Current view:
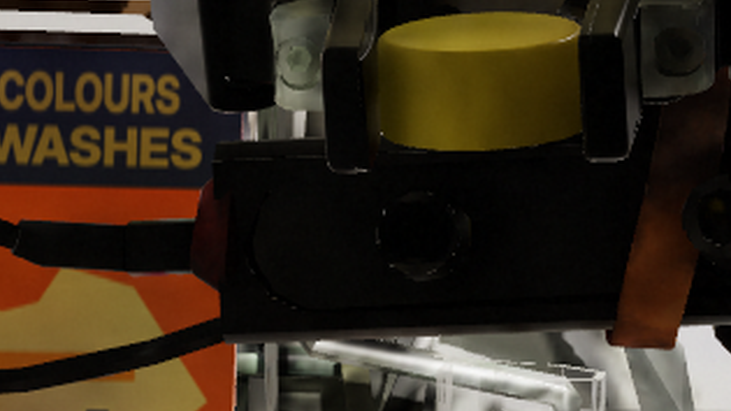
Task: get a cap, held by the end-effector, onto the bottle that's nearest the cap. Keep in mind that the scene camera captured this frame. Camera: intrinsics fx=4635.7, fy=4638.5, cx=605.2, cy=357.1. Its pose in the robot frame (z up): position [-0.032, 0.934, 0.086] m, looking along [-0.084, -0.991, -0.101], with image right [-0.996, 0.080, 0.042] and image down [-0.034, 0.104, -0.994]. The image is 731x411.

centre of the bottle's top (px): (522, 369)
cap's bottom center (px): (485, 128)
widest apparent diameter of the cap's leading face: 209 px
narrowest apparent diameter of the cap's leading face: 45 px
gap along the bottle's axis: 39.9 mm
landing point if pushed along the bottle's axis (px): (476, 370)
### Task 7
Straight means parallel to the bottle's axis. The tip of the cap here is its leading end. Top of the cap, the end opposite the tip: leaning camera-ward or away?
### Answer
Camera-ward
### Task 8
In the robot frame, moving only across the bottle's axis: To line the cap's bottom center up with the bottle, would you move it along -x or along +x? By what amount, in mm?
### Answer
7.8 mm -x
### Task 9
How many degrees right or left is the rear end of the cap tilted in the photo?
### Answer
5° left.
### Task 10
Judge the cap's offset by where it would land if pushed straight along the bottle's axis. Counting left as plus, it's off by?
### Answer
7.7 mm
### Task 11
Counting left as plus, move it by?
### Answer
-7.7 mm
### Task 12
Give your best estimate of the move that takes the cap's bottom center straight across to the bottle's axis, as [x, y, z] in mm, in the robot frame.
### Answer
[-7.8, -2.6, 0.0]
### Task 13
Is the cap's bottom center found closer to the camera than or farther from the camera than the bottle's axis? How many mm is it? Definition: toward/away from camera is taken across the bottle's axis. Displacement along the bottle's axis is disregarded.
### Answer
Hard to tell from this view: somewhere between 12.0 mm closer and 4.0 mm farther. I'd look again from closer, or from another side.
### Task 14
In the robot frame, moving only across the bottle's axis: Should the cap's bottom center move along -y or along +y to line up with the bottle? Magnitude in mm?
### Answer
Unclear from this view: probably between 5.0 mm -y and 9.0 mm +y. I'd look again from closer, or from another side.
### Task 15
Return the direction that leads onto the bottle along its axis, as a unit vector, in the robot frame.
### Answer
[0.00, 0.00, -1.00]
